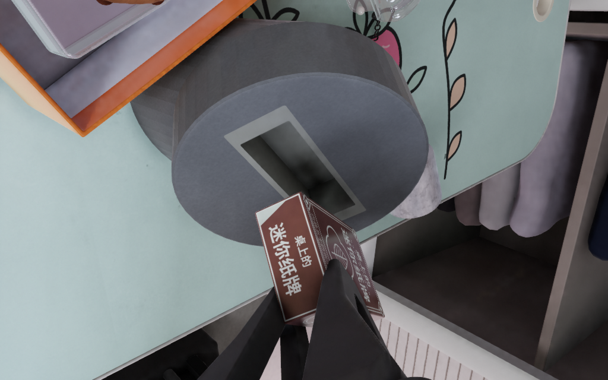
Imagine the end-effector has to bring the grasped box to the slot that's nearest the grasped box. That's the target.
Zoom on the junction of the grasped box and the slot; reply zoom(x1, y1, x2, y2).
zoom(110, 30, 390, 310)
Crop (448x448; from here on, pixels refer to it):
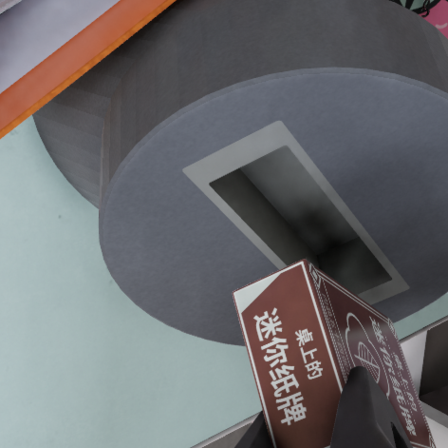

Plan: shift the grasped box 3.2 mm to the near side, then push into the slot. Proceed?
Not yet. Swing the grasped box's rear end 7 degrees left and 14 degrees to the near side, pivoting on its leading end. Then make that move, and slide it straight in.

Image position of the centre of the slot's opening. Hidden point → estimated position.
(309, 236)

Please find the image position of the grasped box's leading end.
(320, 306)

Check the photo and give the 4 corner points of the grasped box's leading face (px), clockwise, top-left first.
(230, 291), (304, 256), (391, 319), (332, 344)

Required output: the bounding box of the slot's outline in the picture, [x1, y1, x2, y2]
[207, 144, 393, 307]

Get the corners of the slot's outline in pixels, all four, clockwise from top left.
(207, 183), (286, 144), (393, 279), (326, 307)

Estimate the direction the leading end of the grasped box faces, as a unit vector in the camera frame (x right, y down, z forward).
[-0.27, -0.87, 0.41]

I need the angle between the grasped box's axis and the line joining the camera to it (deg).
69

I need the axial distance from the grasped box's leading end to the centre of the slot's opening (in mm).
21.0

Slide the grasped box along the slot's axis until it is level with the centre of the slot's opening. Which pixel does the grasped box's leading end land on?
(309, 243)

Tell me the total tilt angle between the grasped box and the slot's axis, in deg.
16
